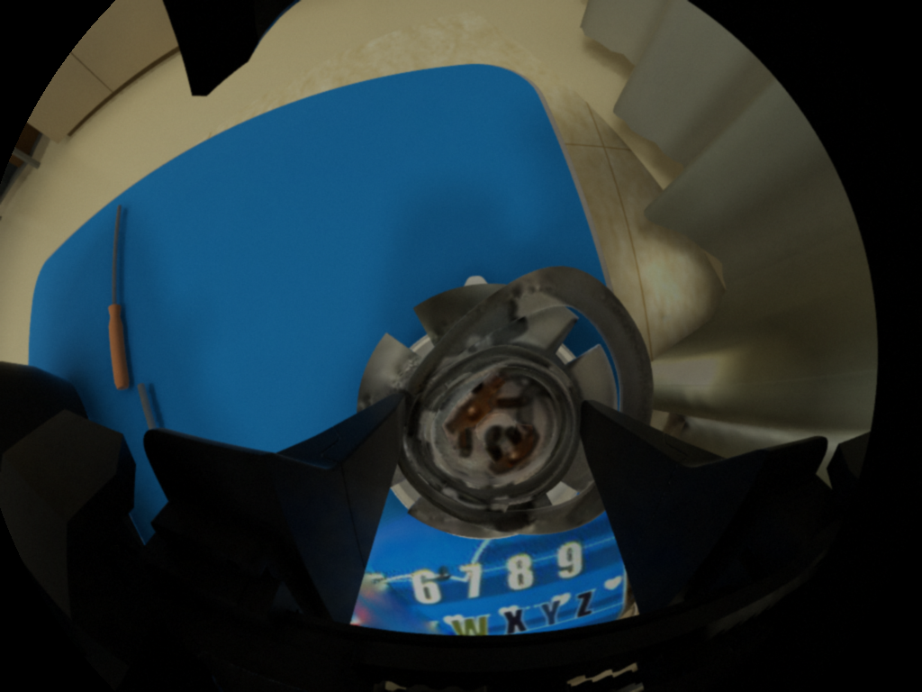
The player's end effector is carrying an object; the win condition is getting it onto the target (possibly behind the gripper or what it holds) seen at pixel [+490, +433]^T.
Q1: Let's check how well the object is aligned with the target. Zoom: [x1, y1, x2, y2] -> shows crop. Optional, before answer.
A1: [240, 220, 660, 640]
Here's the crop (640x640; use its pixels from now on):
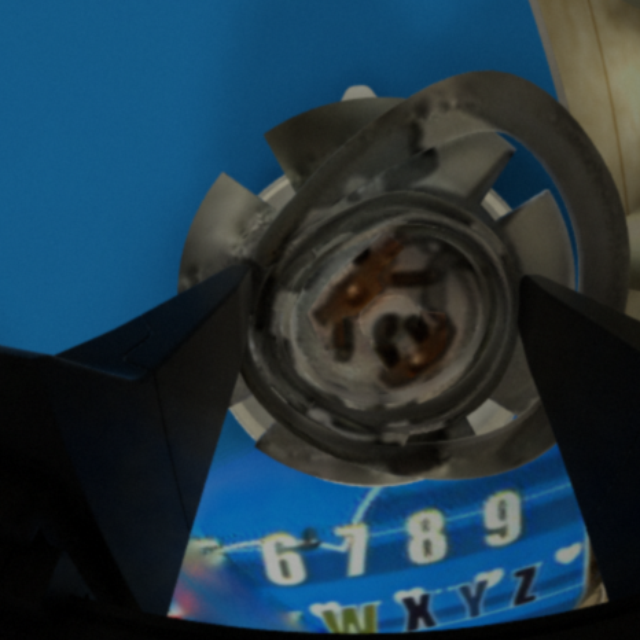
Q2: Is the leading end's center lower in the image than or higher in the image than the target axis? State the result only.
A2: higher
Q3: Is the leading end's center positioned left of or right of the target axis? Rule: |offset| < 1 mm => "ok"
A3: left
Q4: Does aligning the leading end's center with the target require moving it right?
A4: yes
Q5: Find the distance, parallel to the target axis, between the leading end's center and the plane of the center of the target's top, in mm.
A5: Hard to tell when looking along the axis: probably 16 to 32 mm. A look from the side would settle it.
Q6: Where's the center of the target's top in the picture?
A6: (381, 325)
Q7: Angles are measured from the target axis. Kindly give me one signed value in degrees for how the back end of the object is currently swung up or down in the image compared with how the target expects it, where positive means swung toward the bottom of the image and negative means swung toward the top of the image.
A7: +7.4°
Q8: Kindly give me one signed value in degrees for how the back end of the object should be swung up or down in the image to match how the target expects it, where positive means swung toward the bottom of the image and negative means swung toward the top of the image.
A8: -7.4°
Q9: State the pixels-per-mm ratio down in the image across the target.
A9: 3.3
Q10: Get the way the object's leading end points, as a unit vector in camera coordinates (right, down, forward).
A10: [-0.01, -0.02, 1.00]
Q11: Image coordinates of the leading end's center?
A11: (382, 306)
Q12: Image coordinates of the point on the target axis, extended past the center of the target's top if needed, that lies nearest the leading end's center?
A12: (390, 342)
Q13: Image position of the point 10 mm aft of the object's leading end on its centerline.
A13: (387, 317)
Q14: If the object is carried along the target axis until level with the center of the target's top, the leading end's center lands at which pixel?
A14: (374, 295)
